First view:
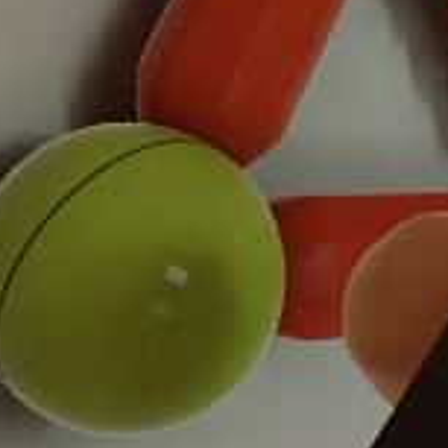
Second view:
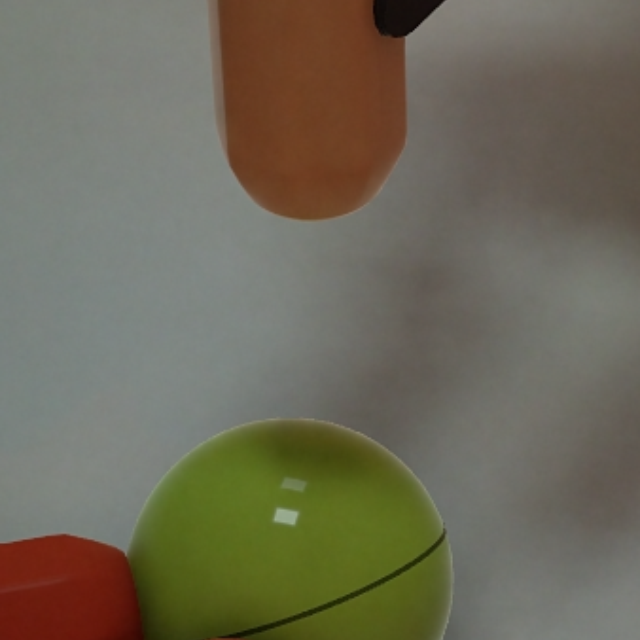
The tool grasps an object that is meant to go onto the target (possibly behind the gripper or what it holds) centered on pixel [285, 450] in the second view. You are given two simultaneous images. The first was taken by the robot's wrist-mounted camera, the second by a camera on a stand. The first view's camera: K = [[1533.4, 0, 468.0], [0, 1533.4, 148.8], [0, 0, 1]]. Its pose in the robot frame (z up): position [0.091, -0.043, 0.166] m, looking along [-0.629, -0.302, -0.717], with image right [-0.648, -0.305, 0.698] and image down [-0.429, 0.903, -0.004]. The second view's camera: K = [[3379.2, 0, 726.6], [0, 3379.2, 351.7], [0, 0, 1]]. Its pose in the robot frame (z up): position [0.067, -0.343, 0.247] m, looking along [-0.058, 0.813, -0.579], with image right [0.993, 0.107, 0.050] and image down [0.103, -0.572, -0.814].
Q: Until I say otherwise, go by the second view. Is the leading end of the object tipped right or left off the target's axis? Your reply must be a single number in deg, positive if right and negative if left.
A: 1
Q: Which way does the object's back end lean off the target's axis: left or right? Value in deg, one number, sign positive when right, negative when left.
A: -1
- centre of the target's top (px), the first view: (218, 287)
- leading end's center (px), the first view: (214, 286)
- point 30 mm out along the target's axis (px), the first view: (414, 307)
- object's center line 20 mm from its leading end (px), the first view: (345, 304)
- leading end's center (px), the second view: (325, 409)
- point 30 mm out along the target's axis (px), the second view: (277, 206)
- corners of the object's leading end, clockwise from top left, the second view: (206, 369), (400, 339), (447, 450), (245, 483)
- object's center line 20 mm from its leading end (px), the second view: (317, 244)
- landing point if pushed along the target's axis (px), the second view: (326, 448)
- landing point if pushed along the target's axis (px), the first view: (185, 283)
